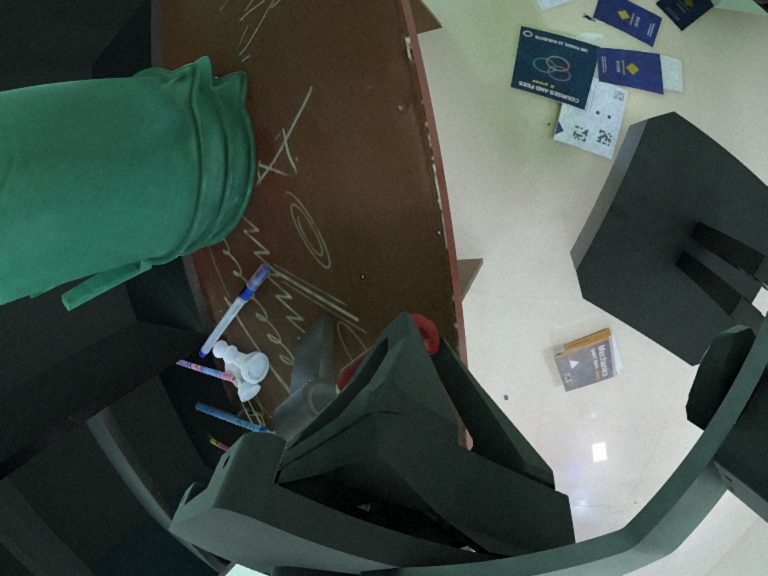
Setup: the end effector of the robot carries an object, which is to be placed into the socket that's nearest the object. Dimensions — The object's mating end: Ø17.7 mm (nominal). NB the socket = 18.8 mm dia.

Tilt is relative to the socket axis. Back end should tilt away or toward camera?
away

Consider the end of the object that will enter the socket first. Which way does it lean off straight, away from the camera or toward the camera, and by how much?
Away from the camera, 3°

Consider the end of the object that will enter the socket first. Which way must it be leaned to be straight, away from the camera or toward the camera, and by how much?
Toward the camera, 3°

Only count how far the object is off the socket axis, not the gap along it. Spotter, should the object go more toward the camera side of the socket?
No

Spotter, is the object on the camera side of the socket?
Yes
